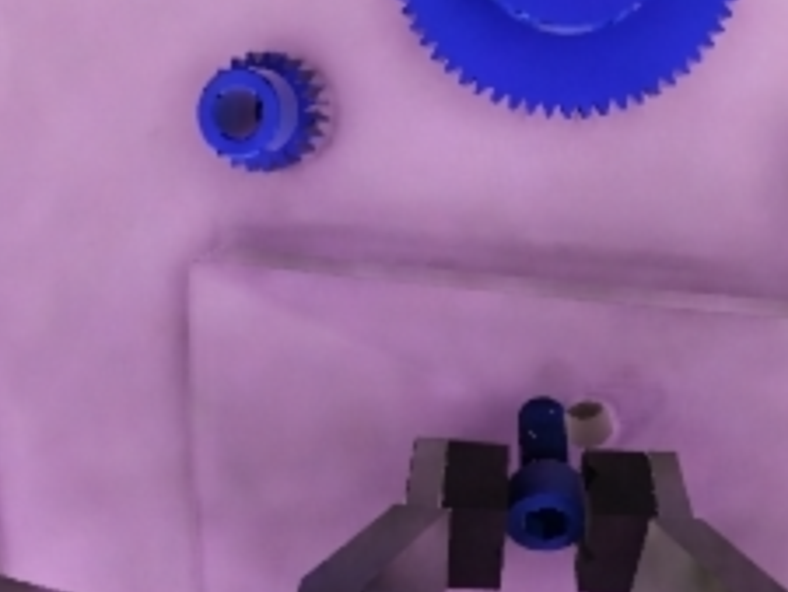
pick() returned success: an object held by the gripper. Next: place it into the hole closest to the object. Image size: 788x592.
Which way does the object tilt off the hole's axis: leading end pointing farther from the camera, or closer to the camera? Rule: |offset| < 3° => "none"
closer

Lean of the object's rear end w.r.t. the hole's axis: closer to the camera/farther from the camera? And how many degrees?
16° farther

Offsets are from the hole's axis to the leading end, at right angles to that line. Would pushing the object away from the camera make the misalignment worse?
No

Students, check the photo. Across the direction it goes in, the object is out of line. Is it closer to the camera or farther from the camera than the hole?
Closer

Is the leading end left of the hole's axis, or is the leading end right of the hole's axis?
left

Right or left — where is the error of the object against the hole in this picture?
Left
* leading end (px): (541, 413)
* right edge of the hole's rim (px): (612, 422)
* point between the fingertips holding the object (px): (541, 470)
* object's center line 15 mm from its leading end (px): (543, 469)
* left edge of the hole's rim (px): (562, 427)
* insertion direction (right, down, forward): [0.03, -0.15, 0.99]
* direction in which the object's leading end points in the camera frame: [0.01, -0.41, 0.91]
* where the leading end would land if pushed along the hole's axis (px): (541, 410)
